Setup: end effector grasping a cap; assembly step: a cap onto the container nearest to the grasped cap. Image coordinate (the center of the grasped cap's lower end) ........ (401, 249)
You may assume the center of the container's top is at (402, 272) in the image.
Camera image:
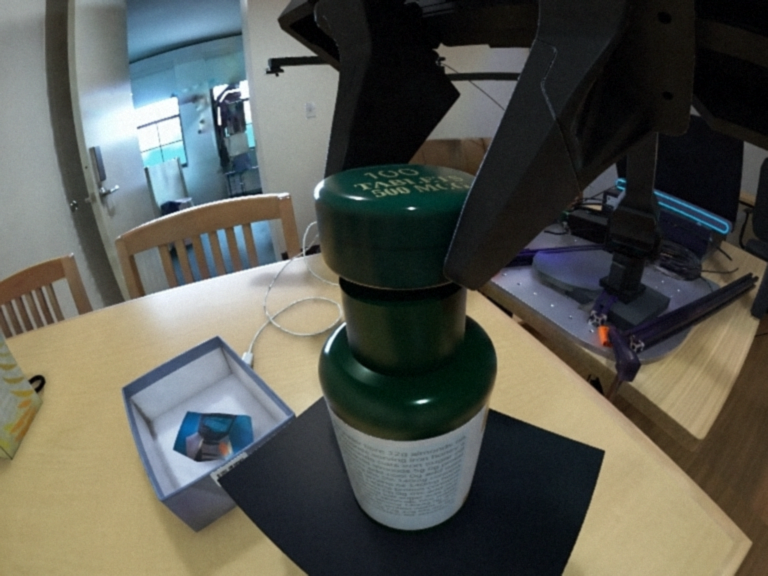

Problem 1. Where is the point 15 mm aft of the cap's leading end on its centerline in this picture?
(401, 190)

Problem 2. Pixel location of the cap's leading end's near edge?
(404, 291)

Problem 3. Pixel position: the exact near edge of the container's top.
(404, 307)

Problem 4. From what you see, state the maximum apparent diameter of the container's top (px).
129 px

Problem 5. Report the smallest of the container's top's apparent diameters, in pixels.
58 px

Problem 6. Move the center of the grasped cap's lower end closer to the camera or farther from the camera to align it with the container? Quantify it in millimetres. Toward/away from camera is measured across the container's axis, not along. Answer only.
closer, 4.8 mm

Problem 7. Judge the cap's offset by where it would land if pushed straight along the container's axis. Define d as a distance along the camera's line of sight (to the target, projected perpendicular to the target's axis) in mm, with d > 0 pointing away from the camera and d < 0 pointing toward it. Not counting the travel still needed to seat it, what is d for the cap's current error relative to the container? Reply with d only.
4.8

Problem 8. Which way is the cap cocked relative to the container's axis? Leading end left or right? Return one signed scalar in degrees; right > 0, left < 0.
-3

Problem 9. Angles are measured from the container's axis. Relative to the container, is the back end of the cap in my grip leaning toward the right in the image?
Yes

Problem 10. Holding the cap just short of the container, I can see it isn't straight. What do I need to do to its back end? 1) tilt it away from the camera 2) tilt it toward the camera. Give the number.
1

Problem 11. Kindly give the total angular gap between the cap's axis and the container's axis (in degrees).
4°

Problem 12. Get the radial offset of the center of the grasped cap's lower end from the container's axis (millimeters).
4.8 mm
